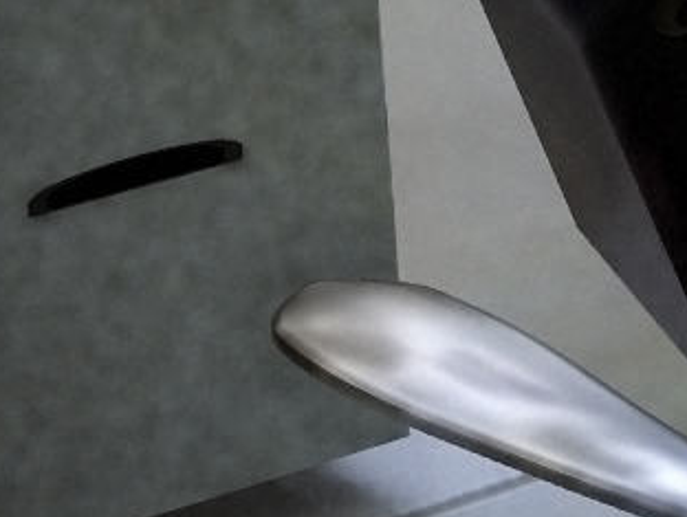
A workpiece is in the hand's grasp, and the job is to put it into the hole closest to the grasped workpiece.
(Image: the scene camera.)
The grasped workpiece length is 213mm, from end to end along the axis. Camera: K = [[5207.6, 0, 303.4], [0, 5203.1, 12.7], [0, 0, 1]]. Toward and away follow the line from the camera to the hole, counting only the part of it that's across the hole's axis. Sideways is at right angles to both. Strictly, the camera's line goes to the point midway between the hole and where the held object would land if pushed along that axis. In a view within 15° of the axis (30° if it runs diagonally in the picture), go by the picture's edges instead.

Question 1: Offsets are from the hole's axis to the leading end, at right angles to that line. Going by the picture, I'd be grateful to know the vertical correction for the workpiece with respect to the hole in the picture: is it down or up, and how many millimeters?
Up, 1.8 mm

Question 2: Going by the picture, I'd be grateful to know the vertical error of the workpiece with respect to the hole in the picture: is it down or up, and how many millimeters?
Down, 1.8 mm

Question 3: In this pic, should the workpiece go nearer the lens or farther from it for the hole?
Nearer

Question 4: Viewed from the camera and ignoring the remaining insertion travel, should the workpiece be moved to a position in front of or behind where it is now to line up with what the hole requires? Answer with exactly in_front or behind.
in_front

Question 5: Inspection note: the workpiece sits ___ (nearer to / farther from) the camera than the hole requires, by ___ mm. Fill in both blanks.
Farther from, 4.2 mm
